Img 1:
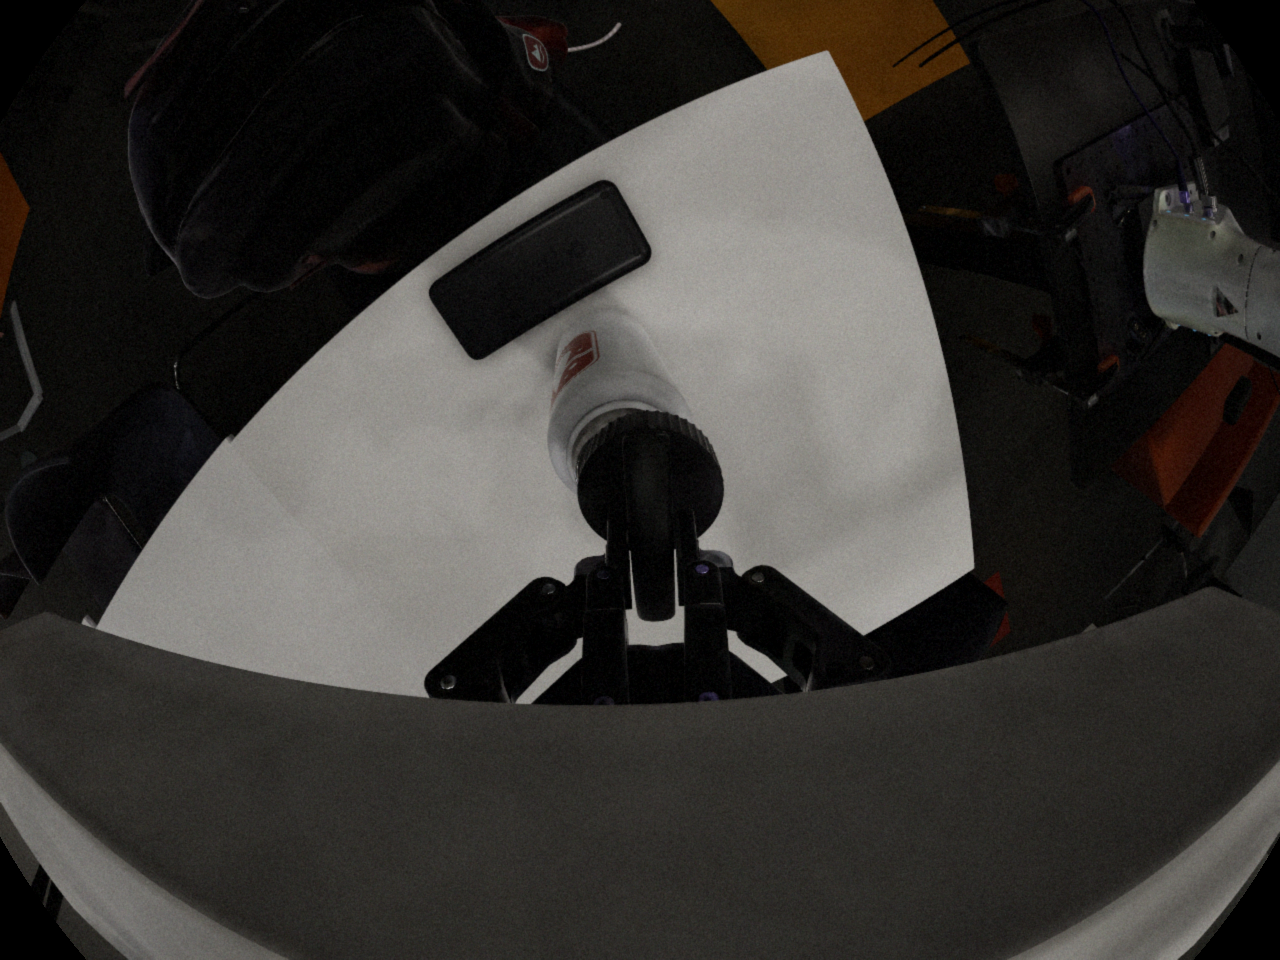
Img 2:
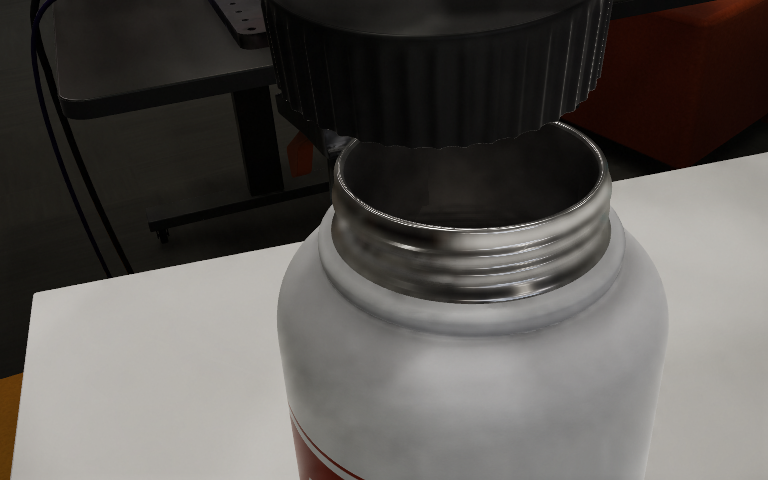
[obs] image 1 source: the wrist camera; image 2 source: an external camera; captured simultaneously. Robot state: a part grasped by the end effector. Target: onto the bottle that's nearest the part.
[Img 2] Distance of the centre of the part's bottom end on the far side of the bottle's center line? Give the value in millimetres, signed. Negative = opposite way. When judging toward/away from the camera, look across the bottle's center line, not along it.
10.7
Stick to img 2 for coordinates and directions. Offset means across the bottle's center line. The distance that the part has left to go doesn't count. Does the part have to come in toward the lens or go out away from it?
in
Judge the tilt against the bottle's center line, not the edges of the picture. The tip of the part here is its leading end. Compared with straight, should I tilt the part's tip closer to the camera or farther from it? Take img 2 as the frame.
Closer to the camera.
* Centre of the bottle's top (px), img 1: [628, 471]
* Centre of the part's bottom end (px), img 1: [650, 472]
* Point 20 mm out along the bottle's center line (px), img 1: [631, 490]
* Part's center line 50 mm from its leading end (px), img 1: [651, 532]
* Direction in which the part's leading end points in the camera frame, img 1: [0.00, -0.51, 0.86]
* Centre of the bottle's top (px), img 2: [469, 159]
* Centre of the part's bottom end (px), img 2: [436, 61]
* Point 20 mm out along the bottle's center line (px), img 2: [469, 69]
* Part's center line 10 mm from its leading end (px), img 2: [435, 16]
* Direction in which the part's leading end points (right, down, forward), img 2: [0.06, 0.77, 0.64]
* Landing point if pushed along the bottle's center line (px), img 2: [437, 137]
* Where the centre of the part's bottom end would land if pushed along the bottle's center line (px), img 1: [645, 456]
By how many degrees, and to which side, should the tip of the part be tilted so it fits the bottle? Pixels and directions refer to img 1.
6.9° to the left
